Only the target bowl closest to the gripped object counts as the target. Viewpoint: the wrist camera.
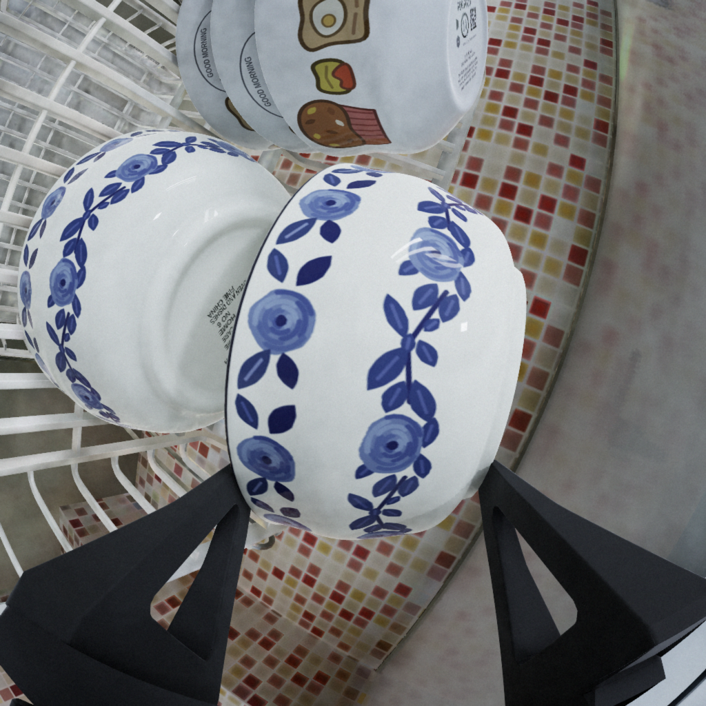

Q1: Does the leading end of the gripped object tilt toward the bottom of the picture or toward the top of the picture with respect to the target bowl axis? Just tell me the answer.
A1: Down
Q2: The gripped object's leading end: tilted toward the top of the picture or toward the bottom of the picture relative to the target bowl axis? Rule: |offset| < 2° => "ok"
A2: Down
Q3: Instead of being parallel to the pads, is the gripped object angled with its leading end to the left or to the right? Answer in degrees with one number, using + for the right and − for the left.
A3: -70
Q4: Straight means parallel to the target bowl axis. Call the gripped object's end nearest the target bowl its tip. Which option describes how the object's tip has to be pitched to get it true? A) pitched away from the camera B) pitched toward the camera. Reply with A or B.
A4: A
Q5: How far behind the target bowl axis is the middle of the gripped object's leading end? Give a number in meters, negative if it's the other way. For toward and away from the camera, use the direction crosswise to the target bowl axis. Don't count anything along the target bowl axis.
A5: +0.0275
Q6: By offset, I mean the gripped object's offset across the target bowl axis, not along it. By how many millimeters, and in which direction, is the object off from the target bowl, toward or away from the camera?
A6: 27.5 mm away from the camera
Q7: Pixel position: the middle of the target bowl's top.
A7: (244,316)
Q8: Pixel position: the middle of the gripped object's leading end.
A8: (339,349)
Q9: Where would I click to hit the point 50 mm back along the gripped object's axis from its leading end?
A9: (453,375)
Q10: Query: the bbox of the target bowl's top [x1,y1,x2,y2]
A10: [150, 204, 308, 414]
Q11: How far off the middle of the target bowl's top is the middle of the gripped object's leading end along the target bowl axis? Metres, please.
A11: 0.0330 m
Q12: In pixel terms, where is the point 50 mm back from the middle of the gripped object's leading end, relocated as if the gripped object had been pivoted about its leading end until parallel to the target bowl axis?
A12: (447,395)
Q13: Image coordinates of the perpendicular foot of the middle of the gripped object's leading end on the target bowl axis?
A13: (308,344)
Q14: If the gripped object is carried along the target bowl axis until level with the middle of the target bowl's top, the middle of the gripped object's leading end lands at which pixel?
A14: (280,324)
